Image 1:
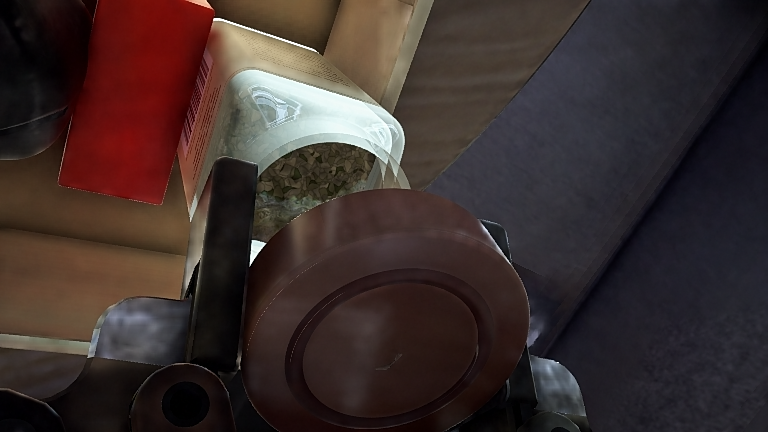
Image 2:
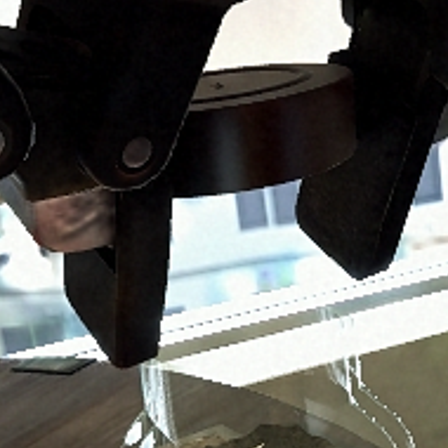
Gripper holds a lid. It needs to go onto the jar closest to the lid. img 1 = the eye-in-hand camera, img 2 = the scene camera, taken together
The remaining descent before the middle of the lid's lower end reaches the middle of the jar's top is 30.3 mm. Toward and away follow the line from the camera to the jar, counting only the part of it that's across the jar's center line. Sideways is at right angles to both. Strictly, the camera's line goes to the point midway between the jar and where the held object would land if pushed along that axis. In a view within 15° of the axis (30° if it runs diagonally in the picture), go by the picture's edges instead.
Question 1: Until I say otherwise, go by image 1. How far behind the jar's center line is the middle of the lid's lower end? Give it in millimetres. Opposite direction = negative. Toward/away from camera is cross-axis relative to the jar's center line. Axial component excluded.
0.7
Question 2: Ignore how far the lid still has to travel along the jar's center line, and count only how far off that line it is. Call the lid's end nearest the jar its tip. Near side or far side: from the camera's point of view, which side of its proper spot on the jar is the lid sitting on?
Far side
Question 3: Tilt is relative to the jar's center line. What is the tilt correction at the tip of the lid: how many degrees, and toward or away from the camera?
3° away from the camera
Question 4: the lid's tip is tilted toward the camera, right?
yes
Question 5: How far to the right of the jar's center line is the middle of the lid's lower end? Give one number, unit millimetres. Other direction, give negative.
0.3
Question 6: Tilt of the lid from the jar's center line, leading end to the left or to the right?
right
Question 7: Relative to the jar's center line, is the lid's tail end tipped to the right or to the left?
left
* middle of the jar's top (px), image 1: (324, 223)
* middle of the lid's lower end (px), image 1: (374, 303)
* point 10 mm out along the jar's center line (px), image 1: (337, 245)
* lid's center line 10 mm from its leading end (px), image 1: (388, 344)
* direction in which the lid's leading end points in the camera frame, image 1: [-0.23, -0.52, 0.82]
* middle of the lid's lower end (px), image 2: (222, 160)
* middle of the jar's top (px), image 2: (243, 333)
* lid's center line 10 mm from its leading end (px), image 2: (215, 100)
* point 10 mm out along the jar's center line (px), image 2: (235, 278)
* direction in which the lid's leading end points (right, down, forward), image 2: [0.14, 0.92, 0.37]
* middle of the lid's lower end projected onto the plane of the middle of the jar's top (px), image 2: (247, 332)
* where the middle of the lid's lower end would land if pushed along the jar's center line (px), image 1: (327, 225)
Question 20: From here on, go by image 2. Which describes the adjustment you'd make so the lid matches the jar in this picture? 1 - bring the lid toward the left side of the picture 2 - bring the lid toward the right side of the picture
1
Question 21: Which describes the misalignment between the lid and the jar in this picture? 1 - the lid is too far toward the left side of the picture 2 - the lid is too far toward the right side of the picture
2
